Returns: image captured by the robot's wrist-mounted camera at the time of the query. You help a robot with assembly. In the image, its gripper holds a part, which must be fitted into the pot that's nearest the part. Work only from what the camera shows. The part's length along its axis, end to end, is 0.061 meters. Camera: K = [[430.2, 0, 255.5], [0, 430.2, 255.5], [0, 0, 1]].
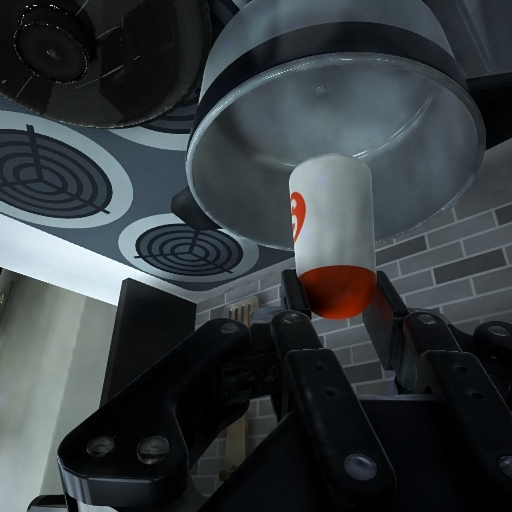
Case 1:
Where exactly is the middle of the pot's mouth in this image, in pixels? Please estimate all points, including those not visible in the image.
(329, 183)

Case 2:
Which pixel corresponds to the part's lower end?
(329, 175)

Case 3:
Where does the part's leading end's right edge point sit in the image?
(369, 171)

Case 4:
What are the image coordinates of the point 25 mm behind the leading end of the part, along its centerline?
(332, 228)

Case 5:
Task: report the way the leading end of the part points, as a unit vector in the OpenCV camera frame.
[0.01, -0.91, 0.40]

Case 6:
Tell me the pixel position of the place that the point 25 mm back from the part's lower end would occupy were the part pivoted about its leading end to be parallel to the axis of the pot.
(333, 225)

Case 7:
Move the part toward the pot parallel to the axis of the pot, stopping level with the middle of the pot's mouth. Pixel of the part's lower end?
(328, 170)

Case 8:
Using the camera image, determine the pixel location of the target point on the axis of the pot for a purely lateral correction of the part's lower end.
(329, 188)

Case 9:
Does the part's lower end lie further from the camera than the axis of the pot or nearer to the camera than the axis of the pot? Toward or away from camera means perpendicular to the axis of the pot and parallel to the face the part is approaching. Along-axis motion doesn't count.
nearer

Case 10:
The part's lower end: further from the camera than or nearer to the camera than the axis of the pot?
nearer

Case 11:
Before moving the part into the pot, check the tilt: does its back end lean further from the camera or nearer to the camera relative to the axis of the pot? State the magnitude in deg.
5 degrees further

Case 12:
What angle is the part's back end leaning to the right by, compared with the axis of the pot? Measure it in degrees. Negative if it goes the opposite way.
-1
